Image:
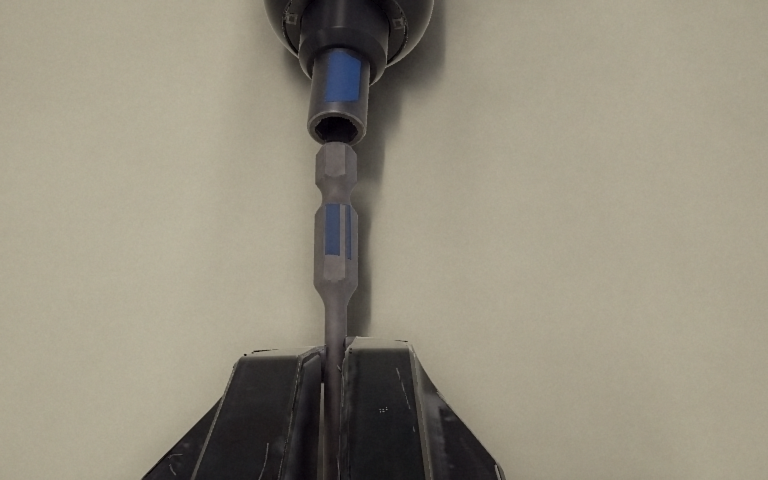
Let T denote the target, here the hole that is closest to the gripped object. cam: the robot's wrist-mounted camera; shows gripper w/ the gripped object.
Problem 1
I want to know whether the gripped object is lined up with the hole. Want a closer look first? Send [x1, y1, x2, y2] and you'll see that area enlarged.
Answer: [200, 80, 440, 320]
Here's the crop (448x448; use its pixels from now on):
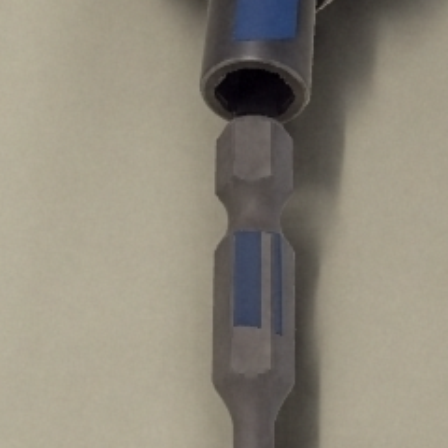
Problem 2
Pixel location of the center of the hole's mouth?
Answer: [254, 94]
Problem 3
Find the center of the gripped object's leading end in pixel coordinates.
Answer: [254, 130]
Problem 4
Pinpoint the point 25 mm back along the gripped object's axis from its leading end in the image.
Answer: [253, 379]
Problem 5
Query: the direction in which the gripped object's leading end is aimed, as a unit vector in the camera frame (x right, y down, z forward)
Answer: [-0.03, -0.91, 0.42]
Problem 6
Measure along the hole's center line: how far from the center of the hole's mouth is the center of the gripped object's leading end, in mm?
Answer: 2.7 mm
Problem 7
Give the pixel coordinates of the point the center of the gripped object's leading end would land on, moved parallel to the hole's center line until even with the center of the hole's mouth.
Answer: [256, 107]
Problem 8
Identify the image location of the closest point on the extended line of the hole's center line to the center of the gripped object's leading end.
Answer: [252, 117]
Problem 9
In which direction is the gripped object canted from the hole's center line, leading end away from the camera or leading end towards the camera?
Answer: Towards
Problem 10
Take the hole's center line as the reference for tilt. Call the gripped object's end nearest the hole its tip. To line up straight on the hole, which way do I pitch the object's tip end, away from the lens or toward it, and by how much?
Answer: Away from the lens, 5°
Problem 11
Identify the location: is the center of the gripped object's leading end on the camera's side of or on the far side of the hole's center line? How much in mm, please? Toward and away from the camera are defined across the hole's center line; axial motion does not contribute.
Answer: Far side, 1.8 mm
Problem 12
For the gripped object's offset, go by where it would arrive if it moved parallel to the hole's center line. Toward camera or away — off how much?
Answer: 1.8 mm away from the camera.
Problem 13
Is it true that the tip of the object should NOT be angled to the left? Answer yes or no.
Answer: yes
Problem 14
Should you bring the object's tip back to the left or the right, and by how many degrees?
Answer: The right, 4°
